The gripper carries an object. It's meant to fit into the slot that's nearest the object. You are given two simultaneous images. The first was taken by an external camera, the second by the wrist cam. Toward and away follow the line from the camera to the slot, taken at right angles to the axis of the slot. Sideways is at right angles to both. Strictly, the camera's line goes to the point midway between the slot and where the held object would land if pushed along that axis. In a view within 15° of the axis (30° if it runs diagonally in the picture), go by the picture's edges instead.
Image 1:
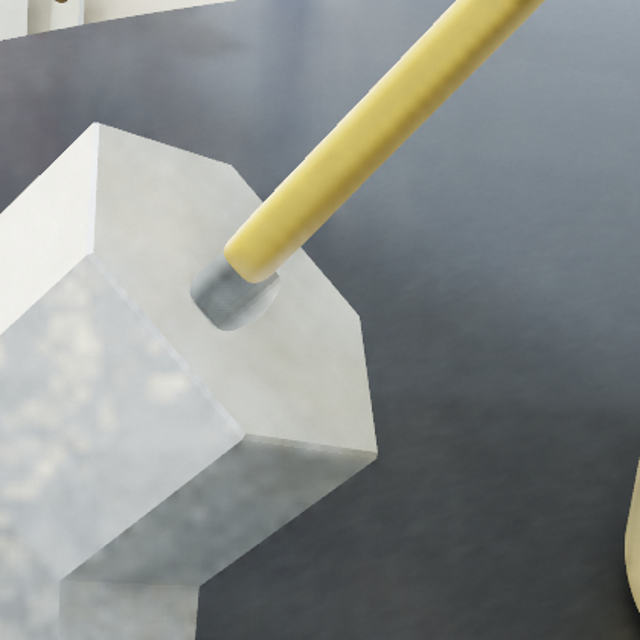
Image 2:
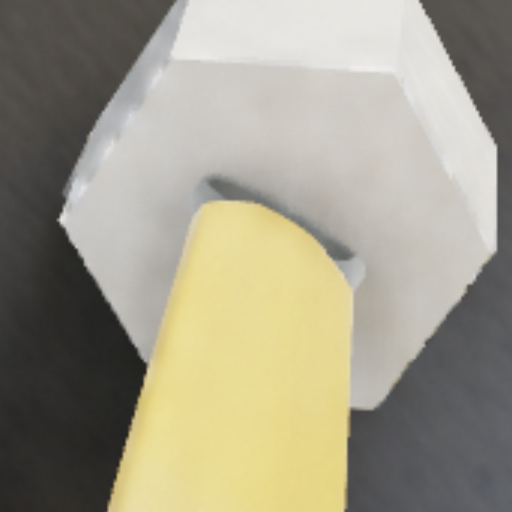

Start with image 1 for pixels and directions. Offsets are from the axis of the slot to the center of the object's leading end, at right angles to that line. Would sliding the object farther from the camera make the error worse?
No
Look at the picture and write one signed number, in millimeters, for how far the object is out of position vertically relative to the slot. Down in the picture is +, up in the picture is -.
-1.6 mm
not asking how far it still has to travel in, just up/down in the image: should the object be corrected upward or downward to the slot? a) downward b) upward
a
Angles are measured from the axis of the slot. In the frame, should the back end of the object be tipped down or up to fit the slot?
down
